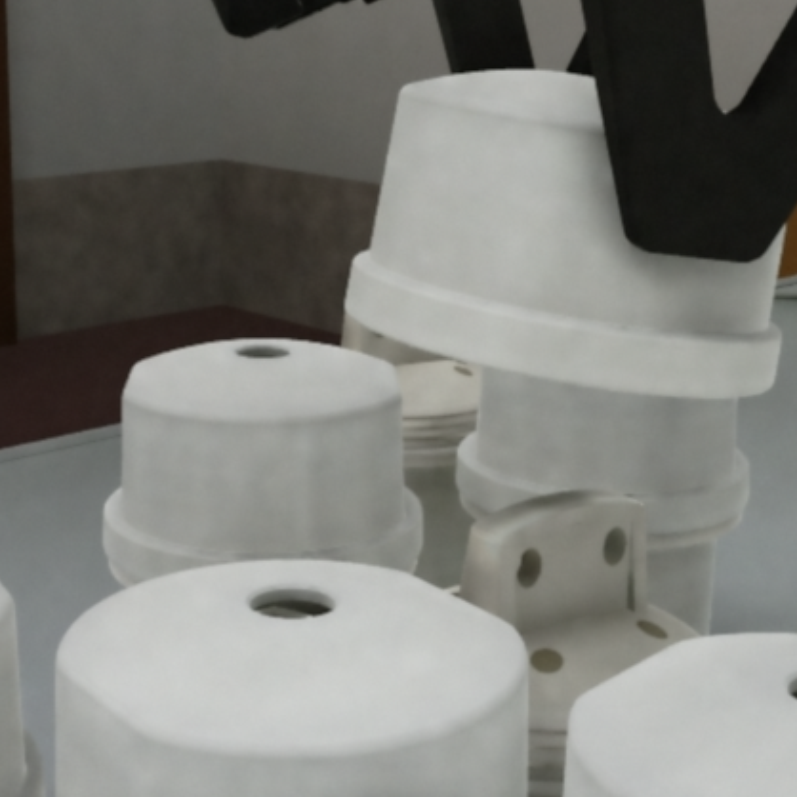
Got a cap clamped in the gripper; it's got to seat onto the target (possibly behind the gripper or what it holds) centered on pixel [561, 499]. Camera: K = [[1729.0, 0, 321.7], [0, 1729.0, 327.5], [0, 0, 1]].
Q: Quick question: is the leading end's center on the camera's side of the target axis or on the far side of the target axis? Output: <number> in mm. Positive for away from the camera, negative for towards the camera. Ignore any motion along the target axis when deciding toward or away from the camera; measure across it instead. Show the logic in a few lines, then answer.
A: Leading end at [555, 342], target at [561, 499]
Gap along the axis ≈ 20.3 mm
Pushed straight on, it lands at [549, 506]
Its miss has a component of 7.1 px towards the camera
Scale that way ≈ 2.61 px/mm
Offset = 7.1 / 2.61 = 2.7 mm
=> -2.7

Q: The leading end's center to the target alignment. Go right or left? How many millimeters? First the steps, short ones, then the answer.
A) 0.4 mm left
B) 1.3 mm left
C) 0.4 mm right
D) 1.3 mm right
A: Leading end at [555, 342], target at [561, 499]
Gap along the axis ≈ 20.3 mm
Pushed straight on, it lands at [549, 506]
Its miss has a component of 11.2 px left
Scale that way ≈ 8.32 px/mm
Offset = 11.2 / 8.32 = 1.3 mm
=> D

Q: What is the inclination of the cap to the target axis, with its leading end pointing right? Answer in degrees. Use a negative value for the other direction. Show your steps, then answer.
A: Leading end at [555, 342]
20 mm back along its center line: [586, 175]
If it were straight, that would be at [562, 174]
The difference has a component of 24.0 px right
At about 8.73 px/mm, that's 24.0 / 8.73 = 2.7 mm
Its tail end leans asin(2.7 / 20) = 8° that way, so its leading end points left
=> -8

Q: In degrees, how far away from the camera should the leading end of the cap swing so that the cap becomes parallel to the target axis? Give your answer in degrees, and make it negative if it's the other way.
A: 4

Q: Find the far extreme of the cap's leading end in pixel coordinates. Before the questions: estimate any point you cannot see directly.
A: [556, 311]

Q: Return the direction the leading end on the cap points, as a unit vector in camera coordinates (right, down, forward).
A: [-0.15, 0.97, 0.18]
